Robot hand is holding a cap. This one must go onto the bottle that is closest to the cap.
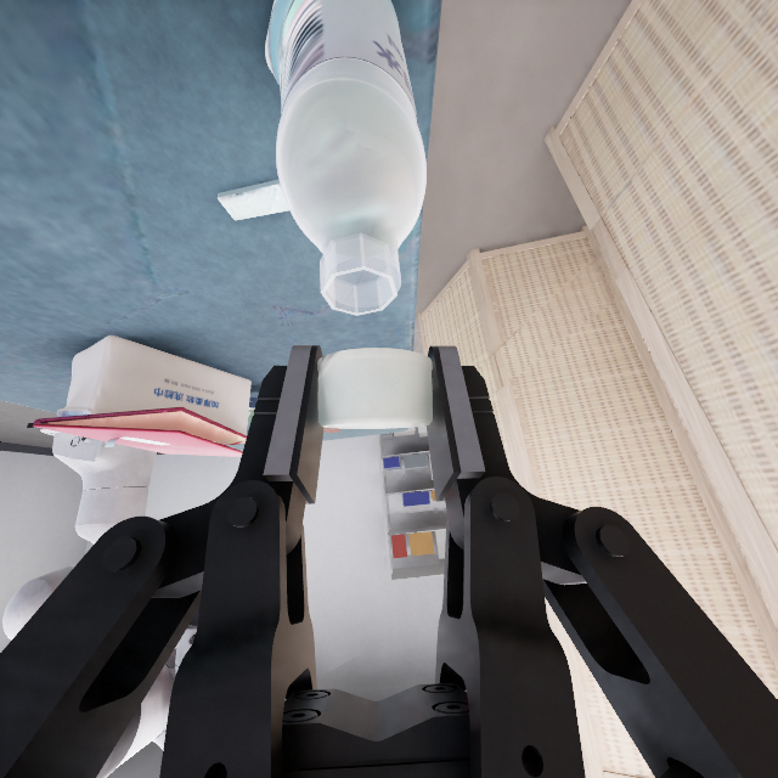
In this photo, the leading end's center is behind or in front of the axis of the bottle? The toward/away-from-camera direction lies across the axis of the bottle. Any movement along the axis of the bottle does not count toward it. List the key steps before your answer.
Leading end at (375,365), bottle at (360,293)
Gap along the axis ≈ 31.2 mm
Pushed straight on, it lands at (366,274)
Its miss has a component of 18.3 px toward the viewer
Scale that way ≈ 2.01 px/mm
Offset = 18.3 / 2.01 = 9.1 mm
Answer: In front

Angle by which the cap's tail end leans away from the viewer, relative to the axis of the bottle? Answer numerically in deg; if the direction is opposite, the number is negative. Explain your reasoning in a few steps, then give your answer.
Leading end at (375,365)
10 mm back along its center line: (375,400)
If it were straight, that would be at (378,399)
The difference has a component of 1.8 px away from the viewer
At about 1.11 px/mm, that's 1.8 / 1.11 = 1.6 mm
Its tail end leans asin(1.6 / 10) = 9° that way, so its leading end points toward the viewer
Answer: +9

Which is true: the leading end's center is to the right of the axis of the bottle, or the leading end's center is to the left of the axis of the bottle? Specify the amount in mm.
Right, 2.7 mm
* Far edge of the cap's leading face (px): (376,377)
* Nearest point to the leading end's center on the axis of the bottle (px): (367,378)
